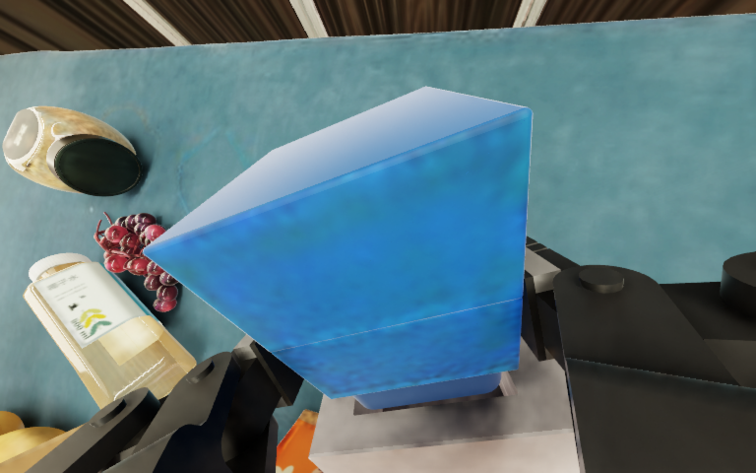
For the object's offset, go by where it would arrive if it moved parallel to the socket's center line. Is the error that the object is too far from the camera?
No
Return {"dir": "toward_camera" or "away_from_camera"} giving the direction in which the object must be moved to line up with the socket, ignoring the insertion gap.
{"dir": "away_from_camera"}
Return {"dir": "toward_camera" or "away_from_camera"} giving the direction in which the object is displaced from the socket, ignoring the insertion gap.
{"dir": "toward_camera"}
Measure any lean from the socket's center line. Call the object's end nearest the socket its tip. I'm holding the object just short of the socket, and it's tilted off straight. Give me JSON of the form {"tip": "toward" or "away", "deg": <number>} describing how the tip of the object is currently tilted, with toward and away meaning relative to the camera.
{"tip": "away", "deg": 9.9}
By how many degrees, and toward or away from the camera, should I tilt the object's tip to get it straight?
9.9 degrees, toward the camera.
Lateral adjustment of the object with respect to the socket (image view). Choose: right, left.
Right
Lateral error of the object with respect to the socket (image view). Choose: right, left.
Left
